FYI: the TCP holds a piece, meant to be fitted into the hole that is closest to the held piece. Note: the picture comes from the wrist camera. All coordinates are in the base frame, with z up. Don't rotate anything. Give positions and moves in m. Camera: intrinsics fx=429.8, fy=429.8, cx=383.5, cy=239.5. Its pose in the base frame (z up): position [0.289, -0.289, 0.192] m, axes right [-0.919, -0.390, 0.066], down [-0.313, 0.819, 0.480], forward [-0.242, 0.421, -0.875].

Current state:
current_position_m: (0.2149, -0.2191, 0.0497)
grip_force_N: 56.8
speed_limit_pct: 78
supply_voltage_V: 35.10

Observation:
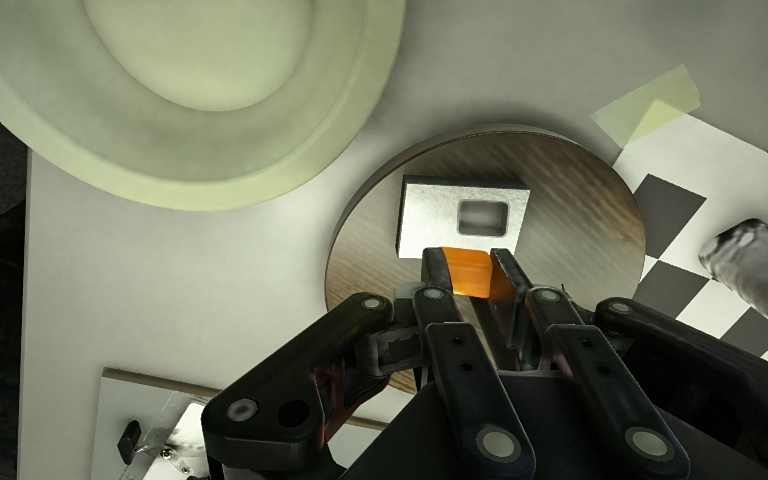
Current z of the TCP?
0.0497
